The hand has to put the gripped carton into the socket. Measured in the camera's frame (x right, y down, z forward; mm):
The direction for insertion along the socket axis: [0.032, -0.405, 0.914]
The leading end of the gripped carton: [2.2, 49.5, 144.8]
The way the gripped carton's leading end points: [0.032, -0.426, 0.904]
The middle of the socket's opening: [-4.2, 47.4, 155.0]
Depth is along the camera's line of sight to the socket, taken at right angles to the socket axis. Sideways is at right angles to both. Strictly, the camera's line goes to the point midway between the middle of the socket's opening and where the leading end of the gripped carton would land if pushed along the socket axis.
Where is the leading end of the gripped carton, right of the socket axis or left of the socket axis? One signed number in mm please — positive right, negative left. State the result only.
6.7
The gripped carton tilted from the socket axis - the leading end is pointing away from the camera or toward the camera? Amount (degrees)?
toward, 1 deg
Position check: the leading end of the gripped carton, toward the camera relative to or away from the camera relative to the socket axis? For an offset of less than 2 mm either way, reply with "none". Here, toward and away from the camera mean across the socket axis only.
toward
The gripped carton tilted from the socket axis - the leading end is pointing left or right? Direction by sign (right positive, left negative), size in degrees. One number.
0
